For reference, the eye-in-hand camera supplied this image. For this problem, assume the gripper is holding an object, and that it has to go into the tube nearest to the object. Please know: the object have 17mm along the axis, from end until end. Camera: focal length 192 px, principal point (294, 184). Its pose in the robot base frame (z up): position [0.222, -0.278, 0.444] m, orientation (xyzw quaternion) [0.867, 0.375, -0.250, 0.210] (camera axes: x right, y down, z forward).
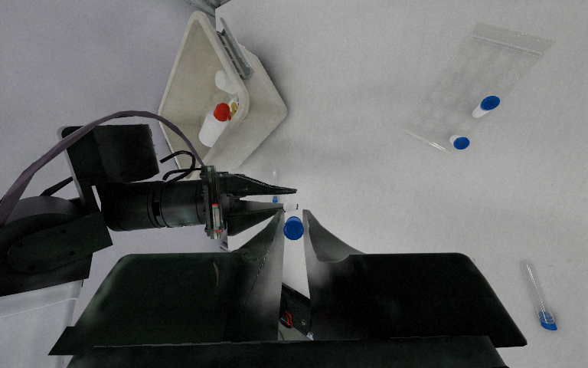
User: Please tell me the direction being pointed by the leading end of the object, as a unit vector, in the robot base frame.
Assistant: [-0.32, -0.50, -0.80]
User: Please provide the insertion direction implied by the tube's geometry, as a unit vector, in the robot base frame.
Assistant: [-0.31, -0.50, -0.81]
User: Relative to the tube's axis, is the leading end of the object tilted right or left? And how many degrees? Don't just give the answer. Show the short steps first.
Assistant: Leading end at (293, 223)
10 mm back along its center line: (293, 227)
If it were straight, that would be at (293, 227)
The difference has a component of 0.1 px right
At about 1.51 px/mm, that's 0.1 / 1.51 = 0.1 mm
Its back end leans asin(0.1 / 10) = 1° that way, so its leading end points left
=> left, 1 degree
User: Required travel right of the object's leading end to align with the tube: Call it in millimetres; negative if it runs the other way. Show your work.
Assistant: Leading end at (293, 223), tube at (290, 206)
Gap along the axis ≈ 33.6 mm
Pushed straight in, it lands at (294, 213)
Its miss has a component of 4.6 px right
Scale that way ≈ 1.12 px/mm
Offset = 4.6 / 1.12 = 4.1 mm
=> -4.1
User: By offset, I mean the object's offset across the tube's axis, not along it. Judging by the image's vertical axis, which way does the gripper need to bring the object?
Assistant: Up
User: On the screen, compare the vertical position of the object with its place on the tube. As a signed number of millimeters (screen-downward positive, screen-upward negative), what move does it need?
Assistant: -5.8 mm
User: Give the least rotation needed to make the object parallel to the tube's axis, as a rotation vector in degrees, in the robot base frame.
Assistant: [0, 0, 0]
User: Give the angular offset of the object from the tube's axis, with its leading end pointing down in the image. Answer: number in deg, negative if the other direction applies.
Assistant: 0
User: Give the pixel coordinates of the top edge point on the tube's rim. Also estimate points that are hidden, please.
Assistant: (289, 200)
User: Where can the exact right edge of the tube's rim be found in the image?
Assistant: (296, 206)
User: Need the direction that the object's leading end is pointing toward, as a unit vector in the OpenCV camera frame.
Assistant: [0.01, -0.07, 1.00]
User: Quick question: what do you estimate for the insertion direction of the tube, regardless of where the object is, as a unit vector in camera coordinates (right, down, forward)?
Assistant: [0.02, -0.06, 1.00]
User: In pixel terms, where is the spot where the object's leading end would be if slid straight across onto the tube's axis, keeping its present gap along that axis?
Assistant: (288, 215)
